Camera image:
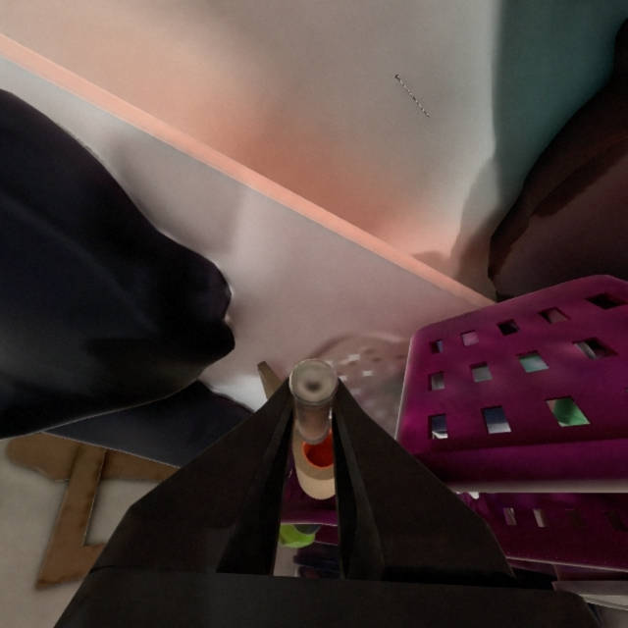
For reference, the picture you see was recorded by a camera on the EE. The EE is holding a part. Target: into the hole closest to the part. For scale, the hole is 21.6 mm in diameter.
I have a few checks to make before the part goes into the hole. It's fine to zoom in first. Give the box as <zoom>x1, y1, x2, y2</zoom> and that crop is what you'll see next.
<zoom>260, 320, 430, 490</zoom>
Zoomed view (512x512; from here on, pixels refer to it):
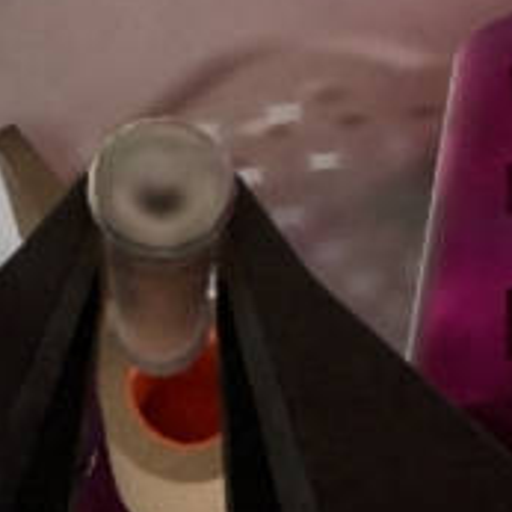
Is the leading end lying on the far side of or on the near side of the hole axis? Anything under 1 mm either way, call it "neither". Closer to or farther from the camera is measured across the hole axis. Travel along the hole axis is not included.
Far side
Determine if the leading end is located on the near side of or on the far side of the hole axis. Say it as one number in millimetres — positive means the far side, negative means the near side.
3
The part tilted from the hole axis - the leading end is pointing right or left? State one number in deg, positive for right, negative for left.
-1
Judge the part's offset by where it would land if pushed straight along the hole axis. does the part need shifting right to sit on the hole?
yes
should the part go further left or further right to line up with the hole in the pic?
further right
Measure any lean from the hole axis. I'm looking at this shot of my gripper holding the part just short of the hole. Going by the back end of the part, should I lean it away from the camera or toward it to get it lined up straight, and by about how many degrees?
Away from the camera, 4°
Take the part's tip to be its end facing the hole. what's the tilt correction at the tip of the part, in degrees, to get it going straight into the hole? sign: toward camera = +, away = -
+4°
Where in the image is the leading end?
(159, 318)
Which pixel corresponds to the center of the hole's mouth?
(186, 380)
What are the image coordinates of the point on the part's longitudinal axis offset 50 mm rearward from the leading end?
(161, 189)
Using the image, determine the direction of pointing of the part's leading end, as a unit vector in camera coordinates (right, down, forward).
[-0.01, 0.67, 0.74]
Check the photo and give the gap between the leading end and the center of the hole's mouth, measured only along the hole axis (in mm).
23 mm
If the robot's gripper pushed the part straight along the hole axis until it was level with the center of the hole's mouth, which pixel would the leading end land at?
(160, 365)
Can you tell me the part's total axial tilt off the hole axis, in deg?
4 degrees
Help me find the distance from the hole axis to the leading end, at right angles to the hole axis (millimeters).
6 mm
